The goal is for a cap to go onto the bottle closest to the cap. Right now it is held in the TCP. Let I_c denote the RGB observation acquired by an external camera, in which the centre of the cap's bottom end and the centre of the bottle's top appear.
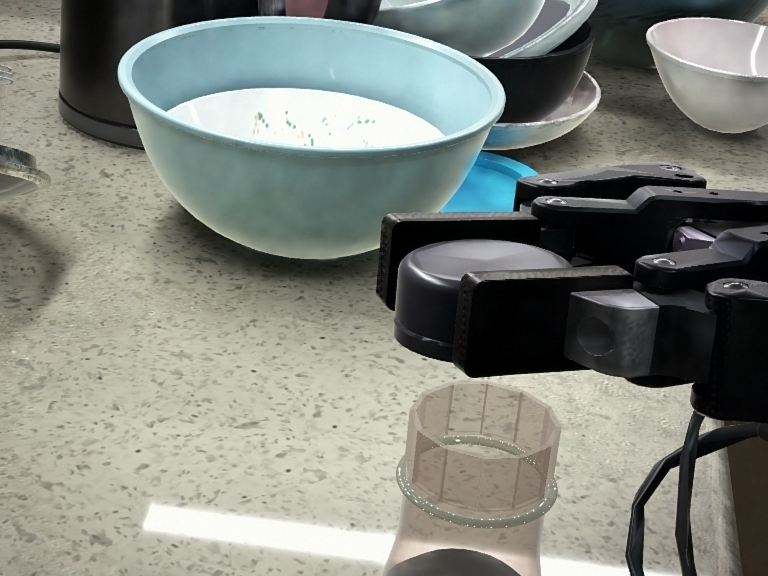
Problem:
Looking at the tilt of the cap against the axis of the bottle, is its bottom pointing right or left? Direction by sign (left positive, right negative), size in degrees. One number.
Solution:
-5
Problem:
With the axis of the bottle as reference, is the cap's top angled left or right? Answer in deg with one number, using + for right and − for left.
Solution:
-5
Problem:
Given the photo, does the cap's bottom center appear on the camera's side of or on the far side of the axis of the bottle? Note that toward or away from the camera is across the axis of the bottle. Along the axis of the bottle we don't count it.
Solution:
camera's side
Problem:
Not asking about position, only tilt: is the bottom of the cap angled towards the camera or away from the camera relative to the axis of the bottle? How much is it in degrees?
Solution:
towards, 8 deg
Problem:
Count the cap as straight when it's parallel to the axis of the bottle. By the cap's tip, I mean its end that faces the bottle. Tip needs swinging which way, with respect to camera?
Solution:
Away from the camera.
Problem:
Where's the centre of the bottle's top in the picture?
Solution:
(485, 418)
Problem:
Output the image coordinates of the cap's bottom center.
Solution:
(483, 335)
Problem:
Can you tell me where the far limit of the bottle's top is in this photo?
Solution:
(490, 381)
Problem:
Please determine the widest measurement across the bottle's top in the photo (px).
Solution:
150 px
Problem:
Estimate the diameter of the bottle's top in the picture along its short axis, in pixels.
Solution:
76 px
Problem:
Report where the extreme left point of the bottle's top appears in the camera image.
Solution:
(410, 408)
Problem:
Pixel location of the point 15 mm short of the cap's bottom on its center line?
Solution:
(486, 272)
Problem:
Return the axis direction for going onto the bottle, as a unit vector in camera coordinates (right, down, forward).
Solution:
[-0.09, 0.89, 0.44]
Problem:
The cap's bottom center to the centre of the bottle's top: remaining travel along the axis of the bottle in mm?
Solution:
23.9 mm
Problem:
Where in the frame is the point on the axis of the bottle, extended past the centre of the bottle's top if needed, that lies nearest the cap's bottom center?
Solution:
(497, 328)
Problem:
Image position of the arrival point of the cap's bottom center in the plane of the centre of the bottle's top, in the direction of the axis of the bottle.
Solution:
(472, 425)
